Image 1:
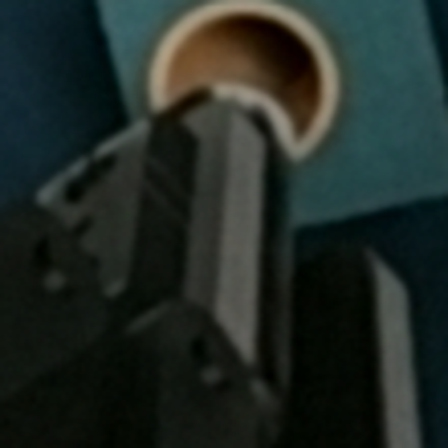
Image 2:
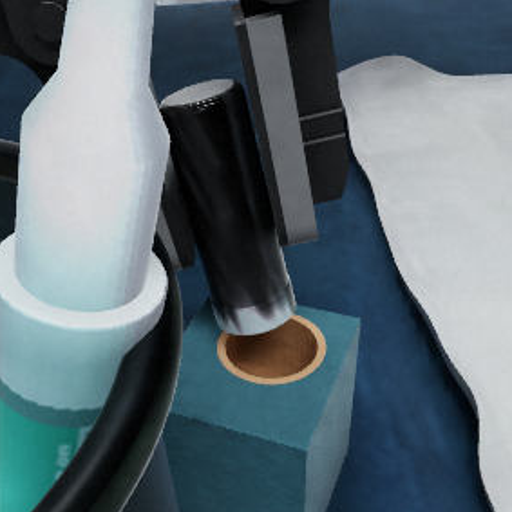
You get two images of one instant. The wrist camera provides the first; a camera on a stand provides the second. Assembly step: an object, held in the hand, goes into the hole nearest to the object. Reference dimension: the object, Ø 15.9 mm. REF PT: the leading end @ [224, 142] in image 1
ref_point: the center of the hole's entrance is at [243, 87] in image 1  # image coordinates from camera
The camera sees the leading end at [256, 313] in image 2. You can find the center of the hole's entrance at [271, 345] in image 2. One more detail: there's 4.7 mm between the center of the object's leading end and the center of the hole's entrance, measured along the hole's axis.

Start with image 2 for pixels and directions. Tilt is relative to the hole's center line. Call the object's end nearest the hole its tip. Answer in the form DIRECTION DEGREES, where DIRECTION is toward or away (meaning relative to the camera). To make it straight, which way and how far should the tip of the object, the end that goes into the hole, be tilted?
away 9
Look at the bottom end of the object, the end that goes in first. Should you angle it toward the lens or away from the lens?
away
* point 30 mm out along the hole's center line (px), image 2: [269, 216]
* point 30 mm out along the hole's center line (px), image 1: [240, 187]
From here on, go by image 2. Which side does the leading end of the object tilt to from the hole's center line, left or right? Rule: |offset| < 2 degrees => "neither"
right
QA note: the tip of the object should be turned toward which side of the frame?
Left
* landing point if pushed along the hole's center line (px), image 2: [256, 331]
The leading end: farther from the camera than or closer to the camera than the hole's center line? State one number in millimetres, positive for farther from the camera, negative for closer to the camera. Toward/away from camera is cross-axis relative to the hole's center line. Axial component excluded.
4.4
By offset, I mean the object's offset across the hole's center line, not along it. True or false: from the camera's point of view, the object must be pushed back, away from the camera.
False
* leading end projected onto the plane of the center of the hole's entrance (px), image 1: [225, 127]
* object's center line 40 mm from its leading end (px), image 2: [205, 117]
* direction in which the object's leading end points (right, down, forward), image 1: [0.03, -0.44, 0.90]
